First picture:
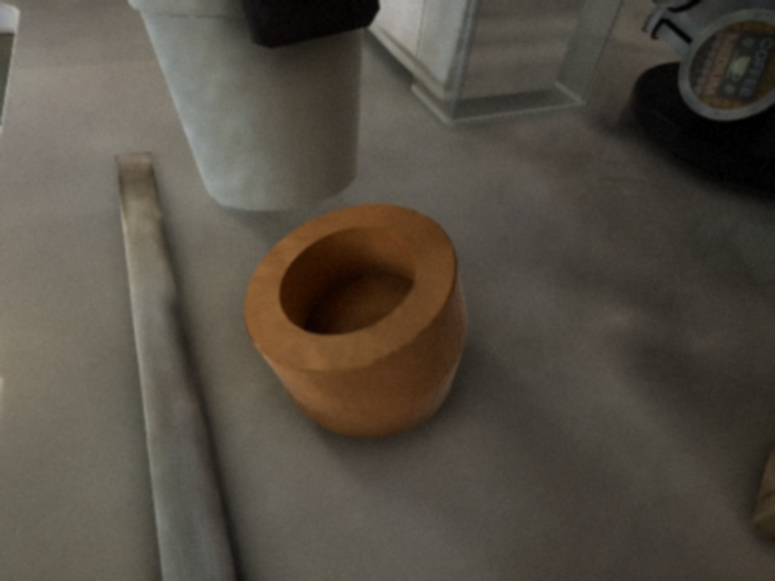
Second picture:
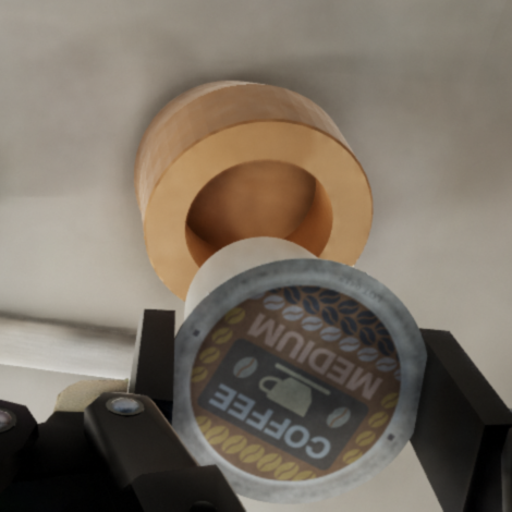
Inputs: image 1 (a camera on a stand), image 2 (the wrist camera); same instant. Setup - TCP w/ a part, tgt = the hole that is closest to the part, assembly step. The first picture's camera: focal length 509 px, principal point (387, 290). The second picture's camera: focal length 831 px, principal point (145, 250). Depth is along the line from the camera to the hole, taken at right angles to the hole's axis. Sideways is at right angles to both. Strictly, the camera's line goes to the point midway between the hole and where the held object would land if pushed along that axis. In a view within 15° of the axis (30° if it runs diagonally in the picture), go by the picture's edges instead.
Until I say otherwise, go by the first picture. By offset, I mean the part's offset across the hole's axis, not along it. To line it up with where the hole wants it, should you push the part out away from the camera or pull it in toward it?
Pull in
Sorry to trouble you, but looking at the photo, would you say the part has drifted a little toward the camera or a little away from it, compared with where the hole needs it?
away
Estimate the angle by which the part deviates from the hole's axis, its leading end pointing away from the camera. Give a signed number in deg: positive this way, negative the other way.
-6
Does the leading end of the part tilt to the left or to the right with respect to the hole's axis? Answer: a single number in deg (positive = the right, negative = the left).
-15
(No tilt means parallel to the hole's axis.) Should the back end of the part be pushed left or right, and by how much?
Left, 15°
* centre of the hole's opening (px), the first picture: (346, 276)
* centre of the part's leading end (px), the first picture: (283, 176)
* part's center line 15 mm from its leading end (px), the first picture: (273, 114)
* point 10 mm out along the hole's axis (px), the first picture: (335, 252)
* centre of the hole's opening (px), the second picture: (259, 227)
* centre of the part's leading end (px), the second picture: (260, 308)
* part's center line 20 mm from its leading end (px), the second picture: (274, 338)
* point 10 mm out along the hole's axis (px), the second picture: (265, 245)
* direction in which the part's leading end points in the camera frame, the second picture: [-0.02, -0.26, 0.97]
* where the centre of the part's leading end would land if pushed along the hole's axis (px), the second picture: (238, 235)
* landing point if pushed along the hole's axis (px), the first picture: (329, 272)
